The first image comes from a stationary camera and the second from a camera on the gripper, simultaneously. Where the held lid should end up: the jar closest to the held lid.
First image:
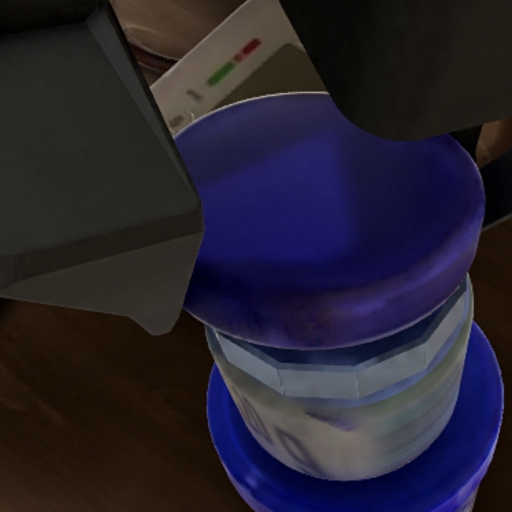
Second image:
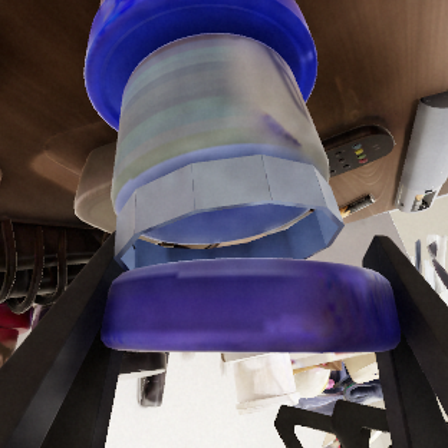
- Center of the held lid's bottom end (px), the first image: [312, 238]
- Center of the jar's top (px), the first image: [331, 253]
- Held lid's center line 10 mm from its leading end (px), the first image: [312, 193]
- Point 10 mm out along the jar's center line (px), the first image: [326, 218]
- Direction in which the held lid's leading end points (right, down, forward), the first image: [-0.05, 0.61, 0.79]
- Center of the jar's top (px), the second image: [232, 252]
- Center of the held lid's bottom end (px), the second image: [250, 277]
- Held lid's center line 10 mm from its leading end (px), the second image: [251, 328]
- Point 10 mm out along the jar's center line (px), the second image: [239, 297]
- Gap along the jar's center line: 6.4 mm
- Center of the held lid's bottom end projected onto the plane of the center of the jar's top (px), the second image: [246, 249]
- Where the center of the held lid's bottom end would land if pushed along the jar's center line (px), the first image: [316, 260]
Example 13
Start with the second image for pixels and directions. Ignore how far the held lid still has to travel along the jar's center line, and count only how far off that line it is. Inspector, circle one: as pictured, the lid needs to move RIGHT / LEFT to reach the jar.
Left
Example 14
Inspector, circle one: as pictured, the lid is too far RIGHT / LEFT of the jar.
Right
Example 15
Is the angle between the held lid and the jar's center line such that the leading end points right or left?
Right
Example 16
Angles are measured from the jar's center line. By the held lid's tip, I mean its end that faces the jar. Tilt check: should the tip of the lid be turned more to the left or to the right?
left
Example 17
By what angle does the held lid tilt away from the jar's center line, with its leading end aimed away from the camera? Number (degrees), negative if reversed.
-7
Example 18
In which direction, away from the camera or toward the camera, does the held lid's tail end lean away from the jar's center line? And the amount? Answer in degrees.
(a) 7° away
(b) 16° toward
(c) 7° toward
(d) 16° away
a
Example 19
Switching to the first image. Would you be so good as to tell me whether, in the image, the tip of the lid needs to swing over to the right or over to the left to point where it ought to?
It needs to swing 7° over to the right.
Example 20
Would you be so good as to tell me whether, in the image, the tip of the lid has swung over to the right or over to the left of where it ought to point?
It has swung 7° over to the left.
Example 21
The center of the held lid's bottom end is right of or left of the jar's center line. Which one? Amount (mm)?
Left, 3.0 mm
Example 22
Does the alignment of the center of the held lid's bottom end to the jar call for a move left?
No
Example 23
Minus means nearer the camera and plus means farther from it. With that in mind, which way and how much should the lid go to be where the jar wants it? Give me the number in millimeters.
+1.1 mm
